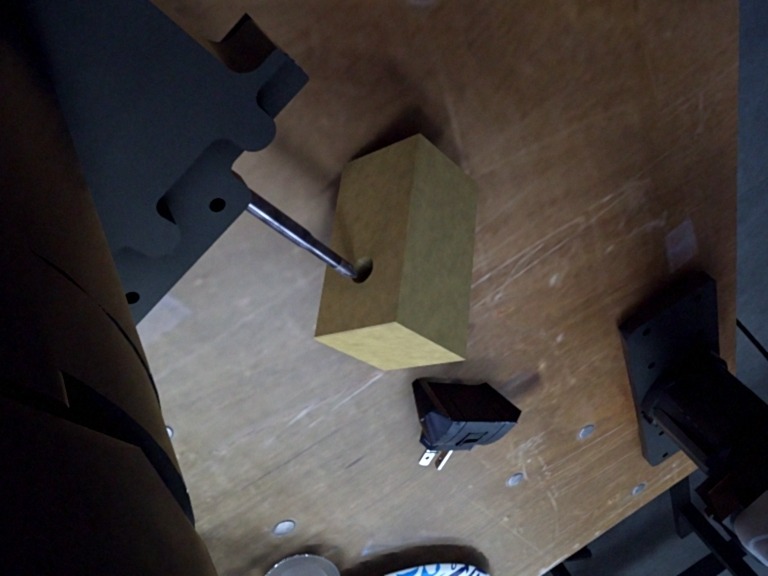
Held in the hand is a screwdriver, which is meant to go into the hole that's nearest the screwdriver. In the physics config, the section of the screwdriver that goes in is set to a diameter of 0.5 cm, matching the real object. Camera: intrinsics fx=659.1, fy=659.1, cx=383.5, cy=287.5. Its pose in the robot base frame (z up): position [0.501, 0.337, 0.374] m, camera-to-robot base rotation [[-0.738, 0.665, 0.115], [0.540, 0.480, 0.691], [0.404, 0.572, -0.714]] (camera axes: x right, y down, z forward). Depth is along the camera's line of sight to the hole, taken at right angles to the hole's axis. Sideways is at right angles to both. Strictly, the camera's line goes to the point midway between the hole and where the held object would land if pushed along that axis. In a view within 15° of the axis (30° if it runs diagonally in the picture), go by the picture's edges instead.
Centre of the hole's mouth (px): [362, 269]
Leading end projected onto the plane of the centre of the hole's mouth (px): [357, 276]
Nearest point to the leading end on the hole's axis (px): [360, 269]
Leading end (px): [356, 276]

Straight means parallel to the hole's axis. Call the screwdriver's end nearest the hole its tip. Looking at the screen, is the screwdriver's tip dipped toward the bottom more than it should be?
Yes

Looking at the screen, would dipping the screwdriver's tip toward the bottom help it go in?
No
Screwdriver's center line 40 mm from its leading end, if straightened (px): [271, 227]
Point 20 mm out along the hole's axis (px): [322, 246]

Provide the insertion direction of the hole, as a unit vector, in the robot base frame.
[-0.15, 0.99, 0.00]

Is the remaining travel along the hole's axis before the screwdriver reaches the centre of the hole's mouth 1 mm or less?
Yes
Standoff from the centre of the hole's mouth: 0.8 mm

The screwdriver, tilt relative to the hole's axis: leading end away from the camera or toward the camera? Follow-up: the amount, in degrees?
Away, 1°

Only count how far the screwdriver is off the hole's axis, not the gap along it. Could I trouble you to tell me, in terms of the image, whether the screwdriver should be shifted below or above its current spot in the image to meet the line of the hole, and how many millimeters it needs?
Above, 3.0 mm

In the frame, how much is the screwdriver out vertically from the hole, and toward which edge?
3.0 mm, toward the bottom edge

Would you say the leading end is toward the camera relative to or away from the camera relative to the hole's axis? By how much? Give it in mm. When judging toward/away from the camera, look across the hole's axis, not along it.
Away, 0.2 mm

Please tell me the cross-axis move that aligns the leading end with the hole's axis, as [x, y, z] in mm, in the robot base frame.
[-2.9, -0.4, -0.7]
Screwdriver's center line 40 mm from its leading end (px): [277, 220]
